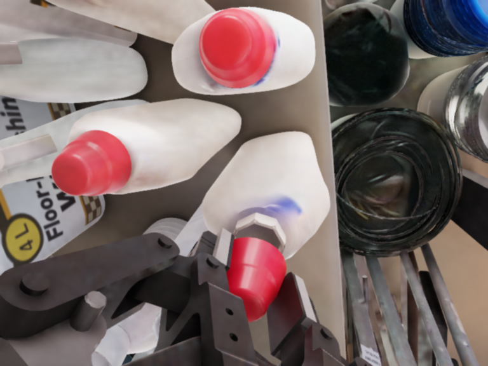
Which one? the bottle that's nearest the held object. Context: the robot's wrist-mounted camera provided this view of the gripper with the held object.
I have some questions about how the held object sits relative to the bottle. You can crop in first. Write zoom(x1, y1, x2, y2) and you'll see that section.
zoom(150, 180, 290, 320)
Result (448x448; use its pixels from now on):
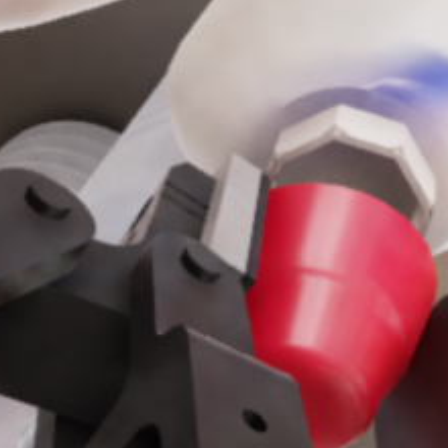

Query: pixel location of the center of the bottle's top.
(342, 215)

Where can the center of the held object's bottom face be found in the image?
(325, 270)

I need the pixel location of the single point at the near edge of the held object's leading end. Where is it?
(343, 182)

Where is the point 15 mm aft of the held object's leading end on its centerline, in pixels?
(310, 339)

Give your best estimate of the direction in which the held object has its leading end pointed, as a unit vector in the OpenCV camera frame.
[0.16, -0.46, 0.87]

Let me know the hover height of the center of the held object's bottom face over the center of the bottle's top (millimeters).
5 mm

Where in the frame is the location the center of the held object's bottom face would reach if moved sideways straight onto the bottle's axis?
(340, 230)

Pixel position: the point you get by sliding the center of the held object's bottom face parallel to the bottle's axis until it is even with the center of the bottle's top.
(328, 255)

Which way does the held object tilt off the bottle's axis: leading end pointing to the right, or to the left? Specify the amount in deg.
0 deg

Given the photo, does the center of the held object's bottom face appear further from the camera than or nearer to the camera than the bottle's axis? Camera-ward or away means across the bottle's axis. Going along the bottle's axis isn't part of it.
further

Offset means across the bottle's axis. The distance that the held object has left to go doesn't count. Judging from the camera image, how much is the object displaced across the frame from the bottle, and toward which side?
1 mm toward the left

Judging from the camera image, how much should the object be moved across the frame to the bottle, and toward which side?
1 mm toward the right

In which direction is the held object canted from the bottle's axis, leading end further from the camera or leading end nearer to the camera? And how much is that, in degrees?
nearer, 11 deg

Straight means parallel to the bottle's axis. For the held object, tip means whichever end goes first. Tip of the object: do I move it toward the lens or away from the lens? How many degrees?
Away from the lens, 11°
